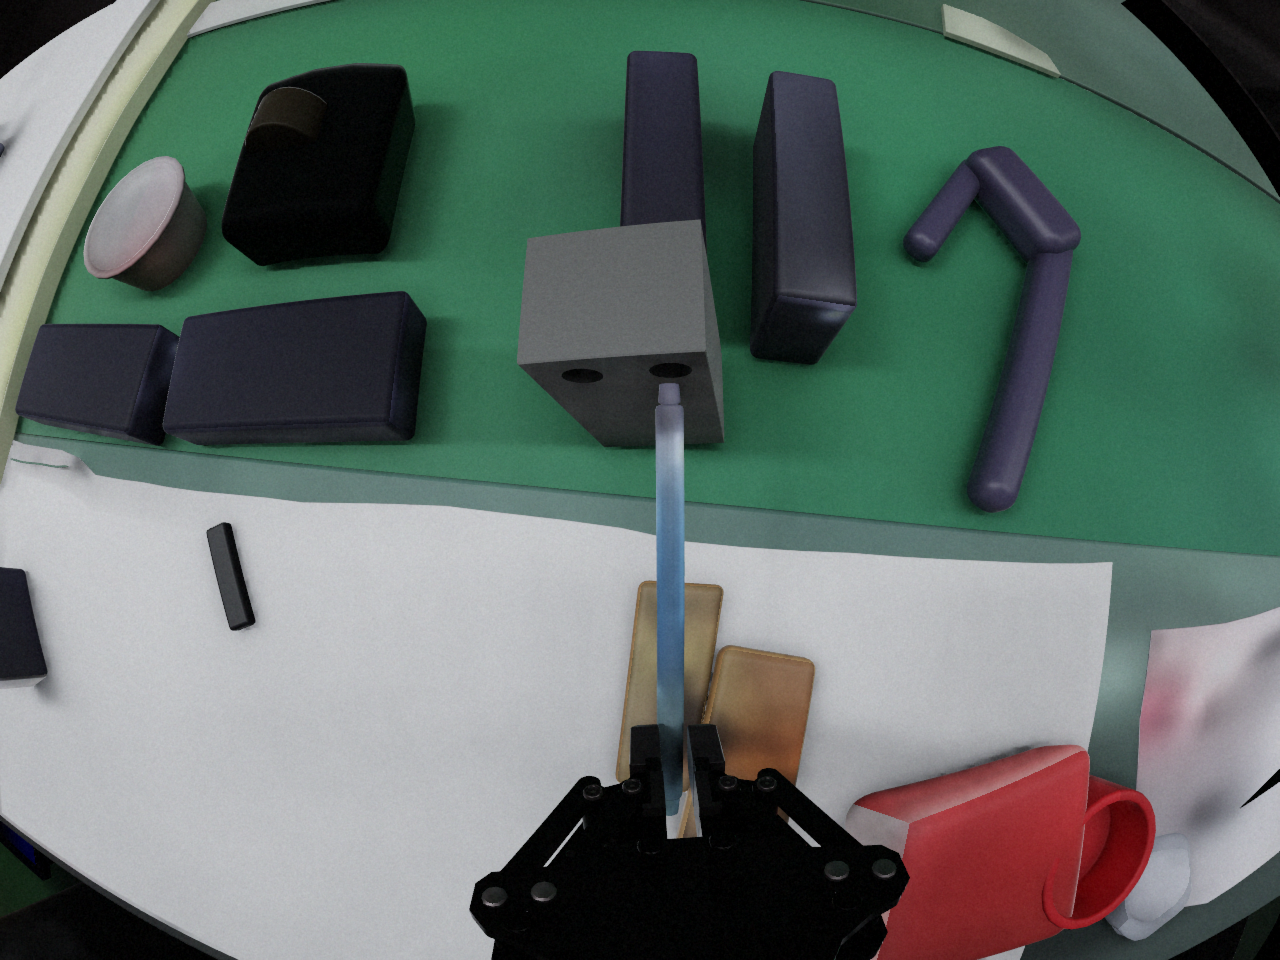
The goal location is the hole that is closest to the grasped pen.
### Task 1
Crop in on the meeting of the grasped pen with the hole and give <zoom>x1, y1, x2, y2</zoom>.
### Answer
<zoom>590, 310, 740, 460</zoom>
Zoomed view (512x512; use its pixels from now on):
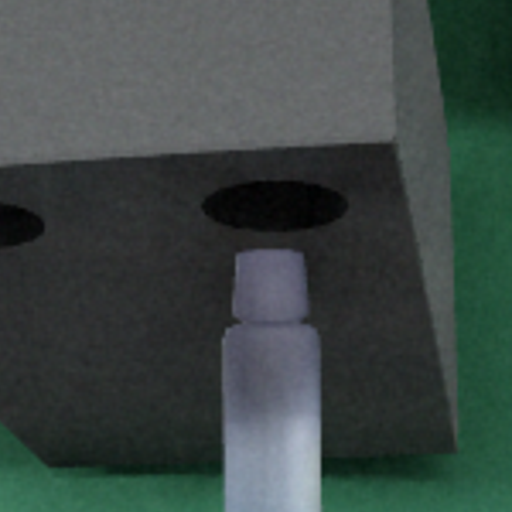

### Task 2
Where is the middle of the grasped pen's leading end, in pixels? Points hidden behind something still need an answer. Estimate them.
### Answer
(270, 254)

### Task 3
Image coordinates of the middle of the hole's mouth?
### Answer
(275, 206)

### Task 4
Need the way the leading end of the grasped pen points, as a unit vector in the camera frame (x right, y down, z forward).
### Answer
[-0.01, -1.00, 0.00]

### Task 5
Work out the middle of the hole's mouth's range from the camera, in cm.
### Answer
17.5 cm

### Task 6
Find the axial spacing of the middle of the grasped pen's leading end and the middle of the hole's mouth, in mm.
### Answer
4.3 mm

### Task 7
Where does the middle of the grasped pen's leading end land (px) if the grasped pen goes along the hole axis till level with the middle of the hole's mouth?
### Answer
(269, 206)

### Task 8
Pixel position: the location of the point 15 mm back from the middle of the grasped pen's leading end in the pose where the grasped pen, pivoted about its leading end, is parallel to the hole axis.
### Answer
(271, 427)

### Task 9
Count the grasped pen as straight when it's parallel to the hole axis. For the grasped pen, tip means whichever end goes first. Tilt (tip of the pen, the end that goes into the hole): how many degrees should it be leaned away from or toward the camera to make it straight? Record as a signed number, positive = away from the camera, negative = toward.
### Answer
10°

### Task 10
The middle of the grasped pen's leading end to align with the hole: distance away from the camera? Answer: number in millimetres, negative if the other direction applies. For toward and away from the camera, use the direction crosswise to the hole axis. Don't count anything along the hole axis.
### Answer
0.0
